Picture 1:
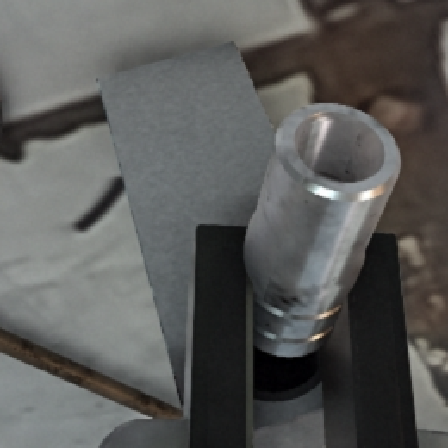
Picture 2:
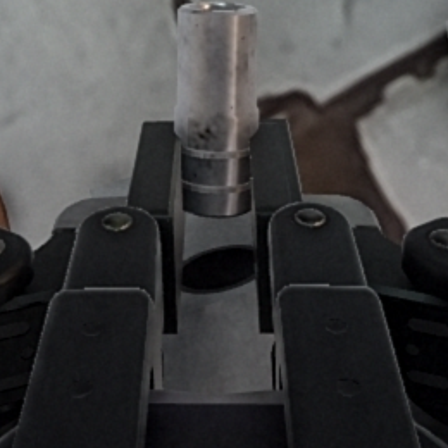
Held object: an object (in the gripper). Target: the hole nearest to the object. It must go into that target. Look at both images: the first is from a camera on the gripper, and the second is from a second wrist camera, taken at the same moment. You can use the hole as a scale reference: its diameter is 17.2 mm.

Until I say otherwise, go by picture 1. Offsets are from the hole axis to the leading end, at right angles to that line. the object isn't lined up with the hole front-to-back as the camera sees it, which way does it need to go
back, away from the camera
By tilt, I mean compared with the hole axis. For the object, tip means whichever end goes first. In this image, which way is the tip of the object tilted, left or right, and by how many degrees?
Left, 13 degrees
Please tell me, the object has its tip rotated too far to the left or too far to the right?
Too far to the left.
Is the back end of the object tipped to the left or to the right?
right
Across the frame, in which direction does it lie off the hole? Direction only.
right
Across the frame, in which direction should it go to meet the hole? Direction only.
left
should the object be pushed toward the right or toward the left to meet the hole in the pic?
toward the left
